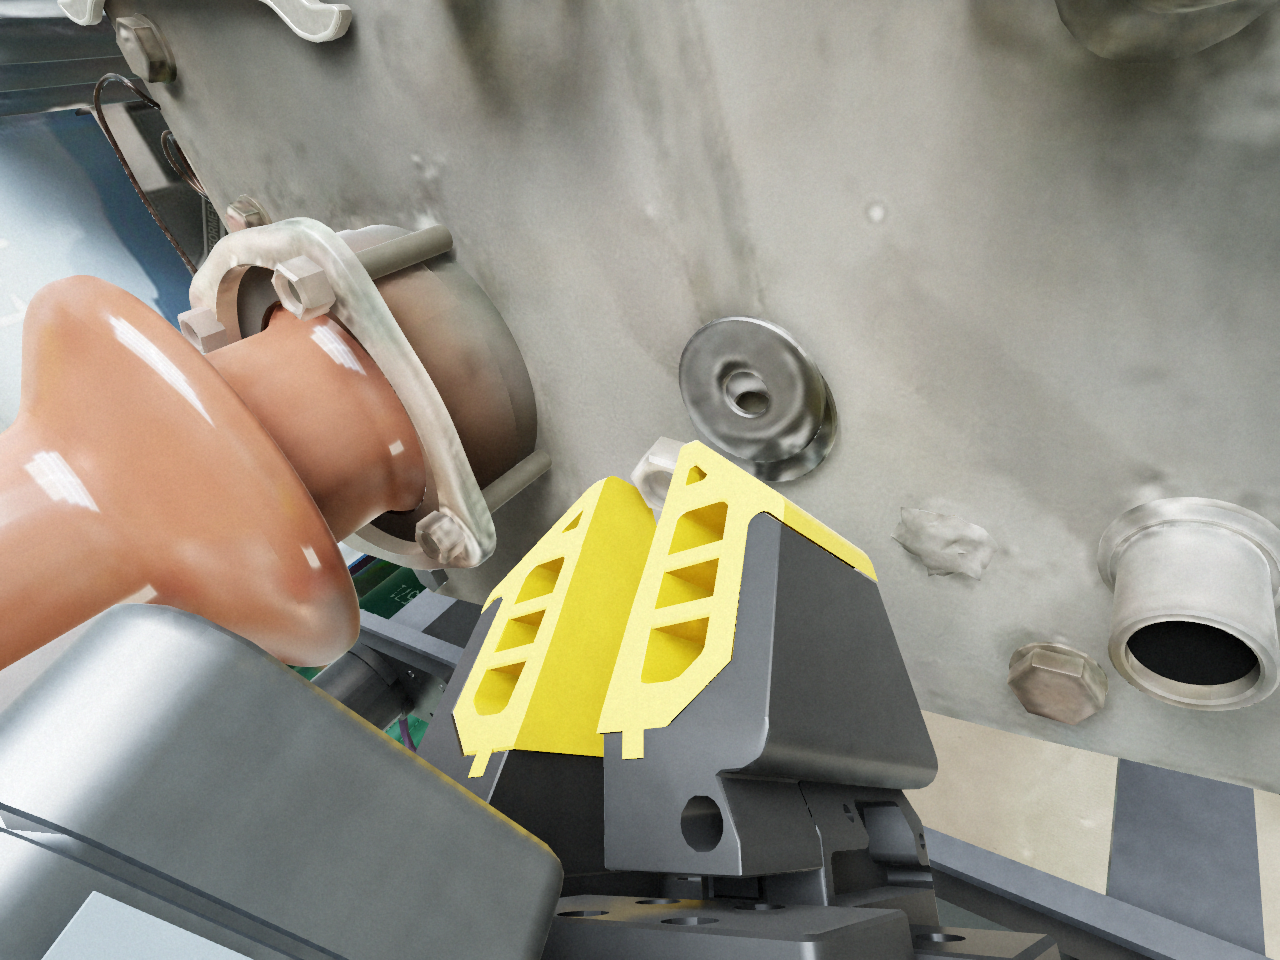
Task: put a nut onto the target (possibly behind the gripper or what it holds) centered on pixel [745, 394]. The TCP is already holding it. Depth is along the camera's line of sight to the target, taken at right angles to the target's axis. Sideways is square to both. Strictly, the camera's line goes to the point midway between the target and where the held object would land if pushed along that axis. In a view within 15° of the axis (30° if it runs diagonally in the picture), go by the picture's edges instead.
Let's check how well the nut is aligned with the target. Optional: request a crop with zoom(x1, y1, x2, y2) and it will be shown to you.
zoom(580, 180, 990, 590)
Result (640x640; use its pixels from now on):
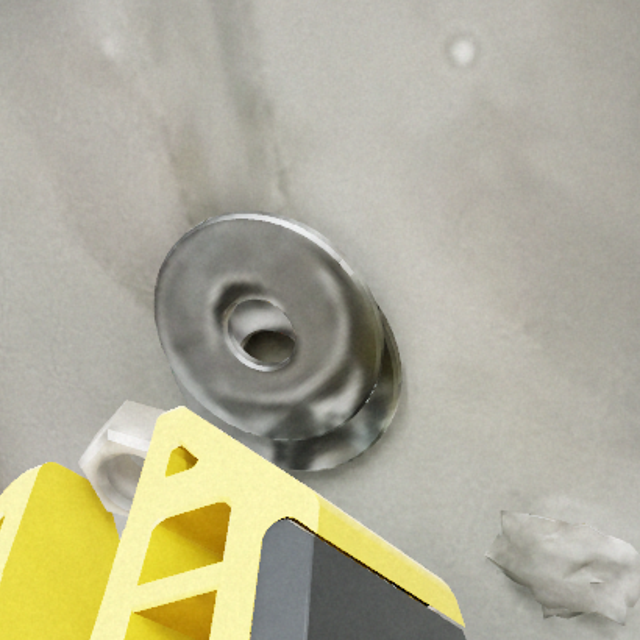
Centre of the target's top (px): (259, 334)
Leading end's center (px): (154, 449)
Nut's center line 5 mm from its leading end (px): (141, 472)
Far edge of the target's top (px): (193, 400)
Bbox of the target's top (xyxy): [152, 215, 380, 441]
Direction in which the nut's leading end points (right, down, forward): [0.40, -0.63, 0.67]
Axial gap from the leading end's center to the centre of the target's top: 4.5 cm
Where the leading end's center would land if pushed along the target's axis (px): (289, 313)
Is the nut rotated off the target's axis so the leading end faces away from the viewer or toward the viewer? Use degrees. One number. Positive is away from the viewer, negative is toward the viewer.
+2
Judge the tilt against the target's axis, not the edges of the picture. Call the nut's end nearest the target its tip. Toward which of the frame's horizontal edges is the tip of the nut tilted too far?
Toward the top edge
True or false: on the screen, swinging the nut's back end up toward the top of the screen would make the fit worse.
False
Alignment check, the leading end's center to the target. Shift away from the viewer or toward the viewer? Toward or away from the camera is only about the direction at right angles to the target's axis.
Away
